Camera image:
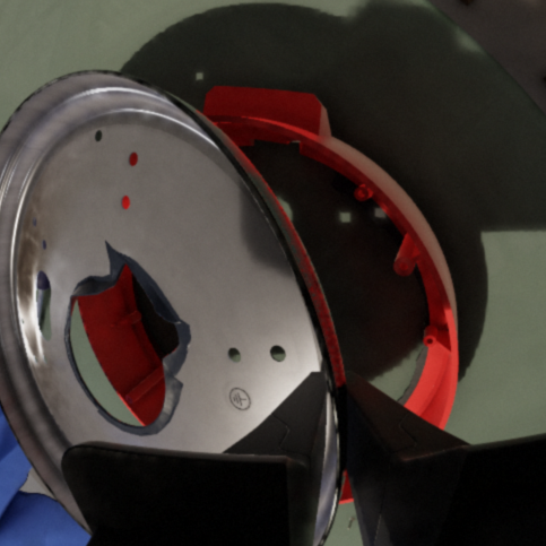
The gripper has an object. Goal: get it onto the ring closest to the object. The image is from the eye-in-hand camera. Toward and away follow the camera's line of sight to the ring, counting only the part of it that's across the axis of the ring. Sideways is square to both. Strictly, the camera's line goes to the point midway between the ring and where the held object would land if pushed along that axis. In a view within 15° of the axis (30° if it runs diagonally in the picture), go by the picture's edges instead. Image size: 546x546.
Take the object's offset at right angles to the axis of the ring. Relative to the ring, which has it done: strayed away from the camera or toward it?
away
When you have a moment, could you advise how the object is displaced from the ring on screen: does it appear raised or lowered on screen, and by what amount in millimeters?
Raised, 25 mm
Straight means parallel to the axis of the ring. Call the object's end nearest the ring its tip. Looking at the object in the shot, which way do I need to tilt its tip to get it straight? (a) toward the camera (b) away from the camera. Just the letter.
a
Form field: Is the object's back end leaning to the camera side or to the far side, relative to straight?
The back end leans 6.3° to the camera side.
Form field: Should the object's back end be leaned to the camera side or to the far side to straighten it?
The back end should be leaned 6.3° to the far side.
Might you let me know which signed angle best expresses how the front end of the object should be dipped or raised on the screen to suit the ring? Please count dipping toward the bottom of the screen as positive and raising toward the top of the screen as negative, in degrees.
-9.2°
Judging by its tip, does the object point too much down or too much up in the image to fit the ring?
down
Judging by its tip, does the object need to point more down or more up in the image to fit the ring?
up
